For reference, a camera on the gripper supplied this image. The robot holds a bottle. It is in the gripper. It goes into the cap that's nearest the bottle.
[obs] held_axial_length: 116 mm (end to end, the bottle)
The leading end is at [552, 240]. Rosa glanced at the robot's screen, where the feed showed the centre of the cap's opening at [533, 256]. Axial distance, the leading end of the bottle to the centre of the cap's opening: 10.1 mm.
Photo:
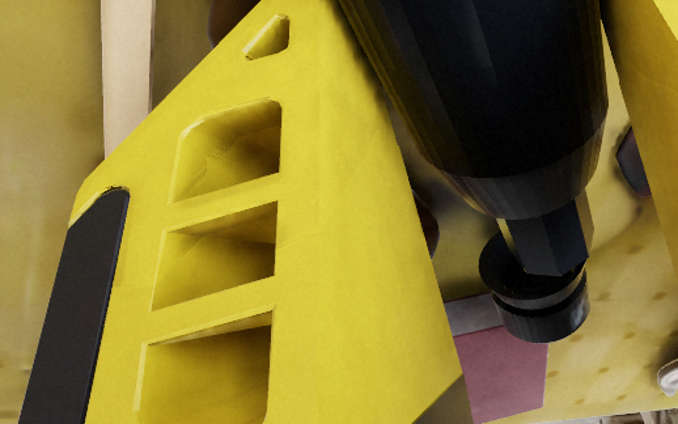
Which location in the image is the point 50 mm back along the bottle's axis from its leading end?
[494, 50]
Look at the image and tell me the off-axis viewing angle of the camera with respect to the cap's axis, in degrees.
37 degrees
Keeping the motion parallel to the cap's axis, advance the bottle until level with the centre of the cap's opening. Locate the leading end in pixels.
[556, 267]
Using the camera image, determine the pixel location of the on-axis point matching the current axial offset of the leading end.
[527, 229]
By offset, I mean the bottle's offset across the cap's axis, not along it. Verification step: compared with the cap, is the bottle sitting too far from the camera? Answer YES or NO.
NO
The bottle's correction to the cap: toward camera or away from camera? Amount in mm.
Away from camera, 4.5 mm.
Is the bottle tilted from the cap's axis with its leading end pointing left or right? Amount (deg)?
Right, 4 degrees
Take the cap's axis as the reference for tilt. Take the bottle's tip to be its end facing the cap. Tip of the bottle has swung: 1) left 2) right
2
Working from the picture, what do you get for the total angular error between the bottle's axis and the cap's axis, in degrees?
4 degrees
